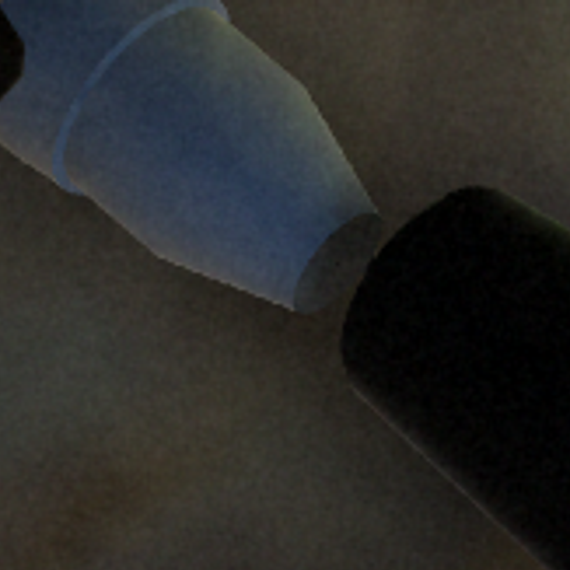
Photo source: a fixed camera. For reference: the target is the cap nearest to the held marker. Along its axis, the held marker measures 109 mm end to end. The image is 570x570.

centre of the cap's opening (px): [428, 290]
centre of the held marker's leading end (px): [338, 263]
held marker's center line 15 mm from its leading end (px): [175, 124]
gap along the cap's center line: 6.0 mm
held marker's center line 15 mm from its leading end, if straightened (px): [180, 143]
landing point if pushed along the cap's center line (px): [402, 312]
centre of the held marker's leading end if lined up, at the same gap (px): [364, 241]

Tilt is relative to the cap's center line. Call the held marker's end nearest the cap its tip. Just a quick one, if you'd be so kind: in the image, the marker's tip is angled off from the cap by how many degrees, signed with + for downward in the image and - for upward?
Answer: +3°

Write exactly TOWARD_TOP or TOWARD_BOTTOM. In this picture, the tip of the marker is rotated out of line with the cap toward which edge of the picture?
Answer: TOWARD_BOTTOM

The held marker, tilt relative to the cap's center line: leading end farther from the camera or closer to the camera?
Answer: farther

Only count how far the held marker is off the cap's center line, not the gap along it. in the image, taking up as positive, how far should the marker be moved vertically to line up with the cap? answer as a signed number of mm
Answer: +2.1 mm

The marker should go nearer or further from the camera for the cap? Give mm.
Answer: Further, 1.0 mm.

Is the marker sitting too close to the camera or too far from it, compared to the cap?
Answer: Too close
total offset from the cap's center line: 2.3 mm
